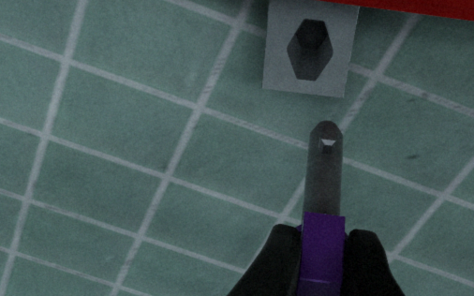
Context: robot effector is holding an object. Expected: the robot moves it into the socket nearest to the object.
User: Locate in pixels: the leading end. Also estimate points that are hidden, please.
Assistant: (327, 124)
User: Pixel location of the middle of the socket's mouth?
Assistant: (309, 50)
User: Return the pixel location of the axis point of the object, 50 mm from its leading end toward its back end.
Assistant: (316, 286)
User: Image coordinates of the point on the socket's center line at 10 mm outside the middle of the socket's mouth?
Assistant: (307, 73)
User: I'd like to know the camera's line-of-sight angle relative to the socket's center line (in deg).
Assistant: 37°
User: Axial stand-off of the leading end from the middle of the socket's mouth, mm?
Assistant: 17 mm
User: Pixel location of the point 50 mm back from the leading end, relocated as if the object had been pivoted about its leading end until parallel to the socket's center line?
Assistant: (317, 278)
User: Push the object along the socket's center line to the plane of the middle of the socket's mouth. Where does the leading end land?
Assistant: (329, 83)
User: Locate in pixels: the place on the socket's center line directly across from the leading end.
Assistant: (305, 90)
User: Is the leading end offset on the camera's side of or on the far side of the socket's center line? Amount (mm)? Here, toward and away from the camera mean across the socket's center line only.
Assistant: far side, 11 mm
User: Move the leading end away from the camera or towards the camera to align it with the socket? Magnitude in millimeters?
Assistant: towards, 11 mm
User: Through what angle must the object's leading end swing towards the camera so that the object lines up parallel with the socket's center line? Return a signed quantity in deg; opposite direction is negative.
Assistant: -3
